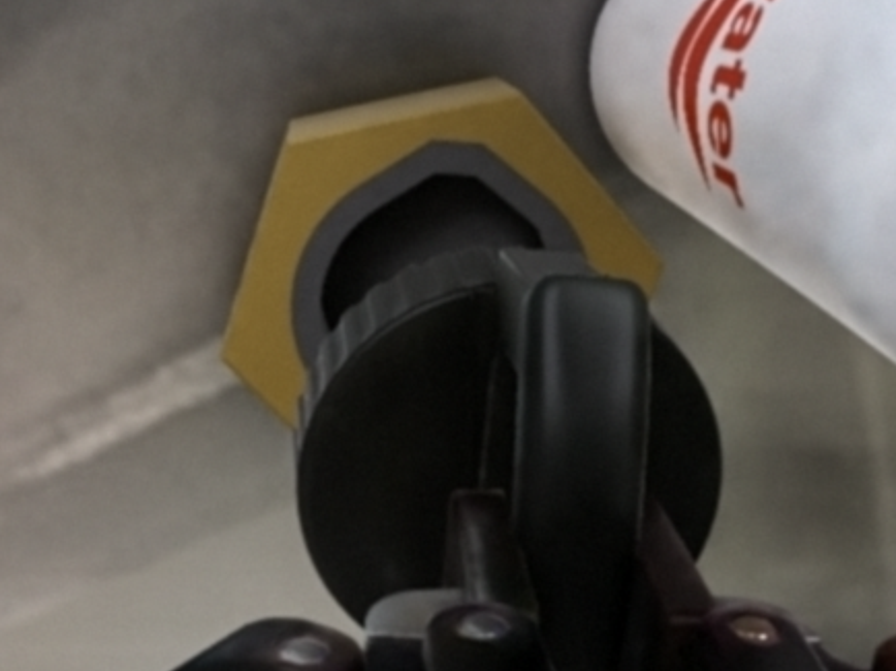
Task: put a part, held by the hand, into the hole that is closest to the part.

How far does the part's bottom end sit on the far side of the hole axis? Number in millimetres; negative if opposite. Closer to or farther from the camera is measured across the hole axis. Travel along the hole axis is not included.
-17.2
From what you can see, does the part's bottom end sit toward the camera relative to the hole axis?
Yes
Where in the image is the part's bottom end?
(495, 442)
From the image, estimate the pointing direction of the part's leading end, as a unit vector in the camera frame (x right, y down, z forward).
[-0.09, -0.37, 0.93]
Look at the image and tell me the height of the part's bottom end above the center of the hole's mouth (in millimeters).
143.8 mm
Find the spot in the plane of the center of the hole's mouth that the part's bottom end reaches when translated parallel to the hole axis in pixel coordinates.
(426, 253)
